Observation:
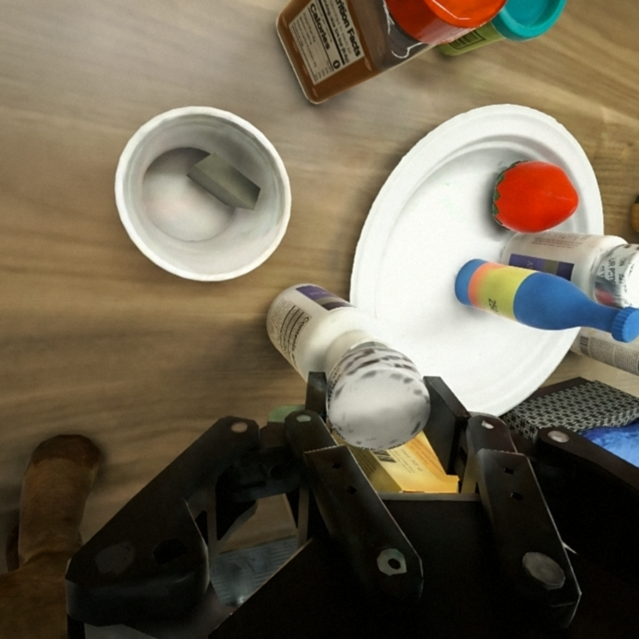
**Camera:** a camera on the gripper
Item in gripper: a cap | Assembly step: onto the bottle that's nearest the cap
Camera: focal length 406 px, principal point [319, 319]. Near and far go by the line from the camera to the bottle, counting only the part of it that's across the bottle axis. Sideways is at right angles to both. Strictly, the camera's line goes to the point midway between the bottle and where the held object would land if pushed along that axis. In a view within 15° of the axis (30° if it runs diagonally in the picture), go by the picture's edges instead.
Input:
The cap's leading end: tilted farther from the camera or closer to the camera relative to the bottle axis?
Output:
farther
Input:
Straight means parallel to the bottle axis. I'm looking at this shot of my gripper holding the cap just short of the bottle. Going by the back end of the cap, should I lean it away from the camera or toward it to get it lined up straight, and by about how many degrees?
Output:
Away from the camera, 13°
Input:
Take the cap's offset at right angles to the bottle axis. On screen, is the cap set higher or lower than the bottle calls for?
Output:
lower
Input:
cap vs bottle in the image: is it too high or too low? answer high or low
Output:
low
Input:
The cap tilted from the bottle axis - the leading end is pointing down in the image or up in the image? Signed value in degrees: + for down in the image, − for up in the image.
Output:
-20
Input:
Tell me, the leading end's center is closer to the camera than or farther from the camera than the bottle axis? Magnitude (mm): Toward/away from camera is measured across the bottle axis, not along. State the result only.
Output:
closer, 2.1 mm
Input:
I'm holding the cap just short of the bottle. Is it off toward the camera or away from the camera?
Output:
It's off toward the camera.
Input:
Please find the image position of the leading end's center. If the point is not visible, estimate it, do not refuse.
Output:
[373, 386]
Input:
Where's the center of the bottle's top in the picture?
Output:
[367, 372]
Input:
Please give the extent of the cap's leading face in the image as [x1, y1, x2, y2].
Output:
[326, 344, 420, 423]
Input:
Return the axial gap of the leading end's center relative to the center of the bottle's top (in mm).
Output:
11.3 mm
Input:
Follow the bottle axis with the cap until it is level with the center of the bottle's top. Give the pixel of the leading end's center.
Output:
[360, 374]
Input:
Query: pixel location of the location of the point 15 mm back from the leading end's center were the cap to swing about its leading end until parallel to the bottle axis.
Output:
[393, 402]
